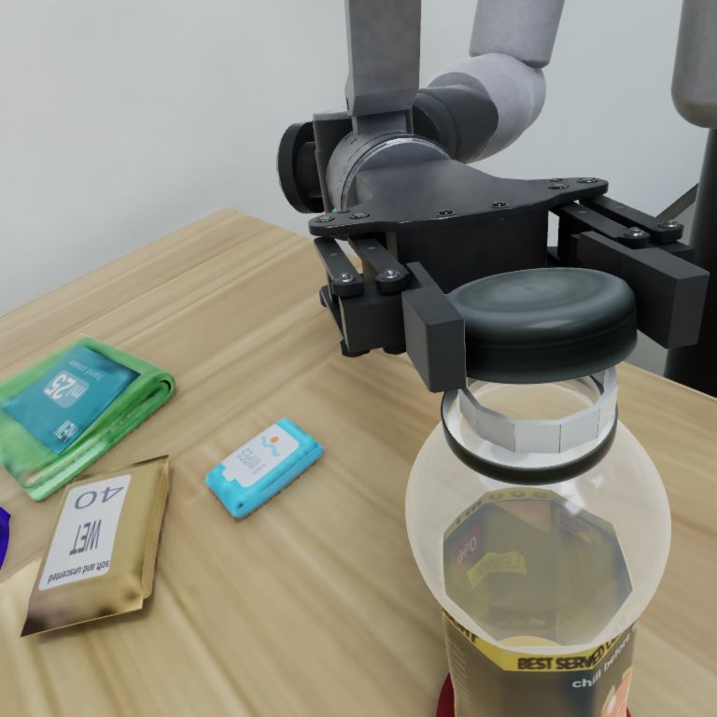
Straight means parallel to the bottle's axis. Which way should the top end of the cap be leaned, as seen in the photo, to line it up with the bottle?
Right
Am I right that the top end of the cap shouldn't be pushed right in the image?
No
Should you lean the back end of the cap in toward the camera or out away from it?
toward
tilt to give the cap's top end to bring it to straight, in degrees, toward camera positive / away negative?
+17°
